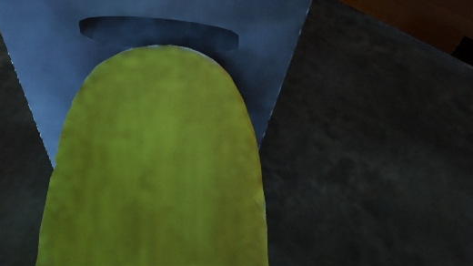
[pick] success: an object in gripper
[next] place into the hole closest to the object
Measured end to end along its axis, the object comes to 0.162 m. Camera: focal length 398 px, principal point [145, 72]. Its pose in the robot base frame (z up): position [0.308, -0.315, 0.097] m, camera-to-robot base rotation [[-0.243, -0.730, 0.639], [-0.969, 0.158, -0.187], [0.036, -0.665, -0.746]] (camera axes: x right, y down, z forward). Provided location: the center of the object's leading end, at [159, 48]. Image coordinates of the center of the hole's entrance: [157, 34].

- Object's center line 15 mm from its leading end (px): [158, 143]
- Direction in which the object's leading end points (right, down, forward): [0.03, -0.76, 0.65]
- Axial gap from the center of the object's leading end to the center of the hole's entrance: 2.9 mm
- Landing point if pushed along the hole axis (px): [161, 34]
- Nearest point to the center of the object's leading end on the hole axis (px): [154, 48]
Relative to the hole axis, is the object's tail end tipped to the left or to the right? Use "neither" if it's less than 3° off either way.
Right
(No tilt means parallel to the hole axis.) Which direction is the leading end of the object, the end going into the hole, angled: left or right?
left
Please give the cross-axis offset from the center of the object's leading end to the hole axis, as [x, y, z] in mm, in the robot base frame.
[0.3, 0.6, -0.1]
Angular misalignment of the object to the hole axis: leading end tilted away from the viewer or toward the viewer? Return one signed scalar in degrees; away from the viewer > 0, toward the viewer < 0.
-0.2
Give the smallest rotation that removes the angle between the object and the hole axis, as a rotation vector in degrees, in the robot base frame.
[0, 1, -8]
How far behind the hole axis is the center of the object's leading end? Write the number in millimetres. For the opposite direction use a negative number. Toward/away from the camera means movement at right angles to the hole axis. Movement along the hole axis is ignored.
-0.2
